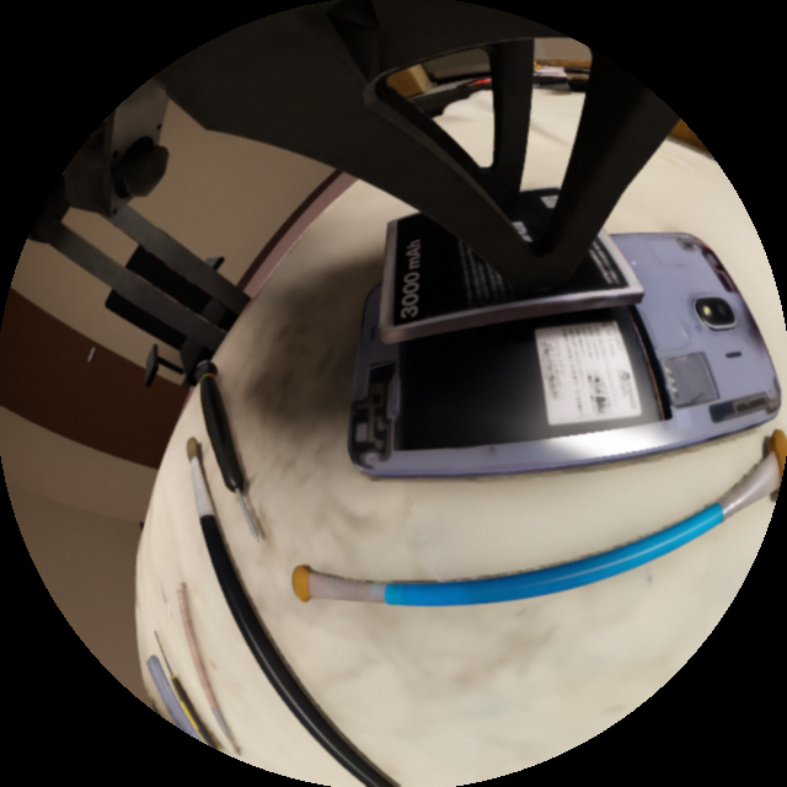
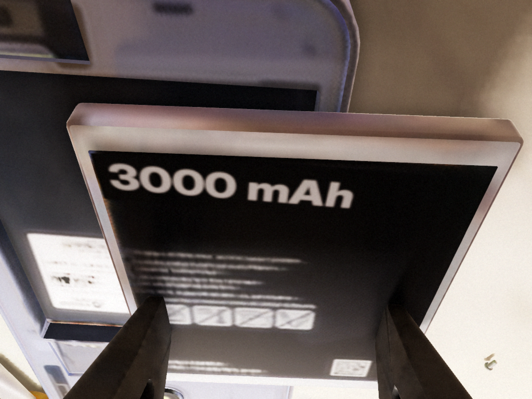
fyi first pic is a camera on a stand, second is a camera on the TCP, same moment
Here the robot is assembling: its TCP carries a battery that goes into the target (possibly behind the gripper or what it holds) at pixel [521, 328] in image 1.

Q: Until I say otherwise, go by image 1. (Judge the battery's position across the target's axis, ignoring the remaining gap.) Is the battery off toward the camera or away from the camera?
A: away from the camera
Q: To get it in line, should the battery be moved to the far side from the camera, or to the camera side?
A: To the camera side, 29.3 mm.
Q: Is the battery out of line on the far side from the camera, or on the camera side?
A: On the far side from the camera, 29.3 mm.
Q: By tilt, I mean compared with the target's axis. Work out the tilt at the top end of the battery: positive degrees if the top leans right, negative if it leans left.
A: +3°
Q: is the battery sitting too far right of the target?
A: no
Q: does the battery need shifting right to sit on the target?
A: yes
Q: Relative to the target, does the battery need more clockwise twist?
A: Yes.
